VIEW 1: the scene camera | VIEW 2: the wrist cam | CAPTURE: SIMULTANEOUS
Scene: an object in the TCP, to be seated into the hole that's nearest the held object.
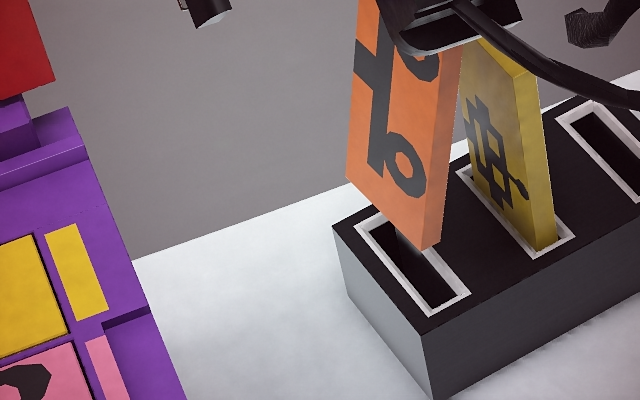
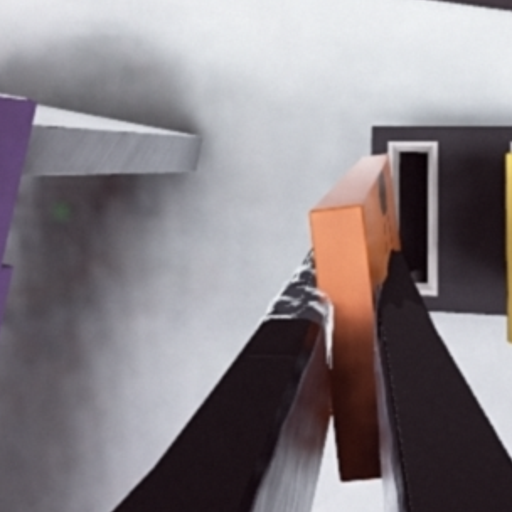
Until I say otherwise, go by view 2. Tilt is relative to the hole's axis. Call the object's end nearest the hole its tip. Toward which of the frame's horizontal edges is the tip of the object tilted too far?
Toward the top edge
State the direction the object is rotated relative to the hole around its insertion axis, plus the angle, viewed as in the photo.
counterclockwise, 7.3°
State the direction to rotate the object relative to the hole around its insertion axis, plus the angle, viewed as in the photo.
clockwise, 7.3°
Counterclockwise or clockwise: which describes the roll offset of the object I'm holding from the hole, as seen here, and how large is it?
Counterclockwise, 7.3°.
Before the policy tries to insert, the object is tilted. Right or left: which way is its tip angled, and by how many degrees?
Left, 10.8 degrees
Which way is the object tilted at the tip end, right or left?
Left
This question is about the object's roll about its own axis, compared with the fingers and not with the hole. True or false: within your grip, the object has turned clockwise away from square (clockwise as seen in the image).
False
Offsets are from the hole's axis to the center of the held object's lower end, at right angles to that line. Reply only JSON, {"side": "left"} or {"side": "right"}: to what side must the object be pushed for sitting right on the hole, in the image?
{"side": "right"}
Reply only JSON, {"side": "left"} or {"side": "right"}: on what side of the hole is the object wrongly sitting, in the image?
{"side": "left"}
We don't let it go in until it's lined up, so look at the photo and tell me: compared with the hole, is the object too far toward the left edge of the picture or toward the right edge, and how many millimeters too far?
Toward the left edge, 2.7 mm
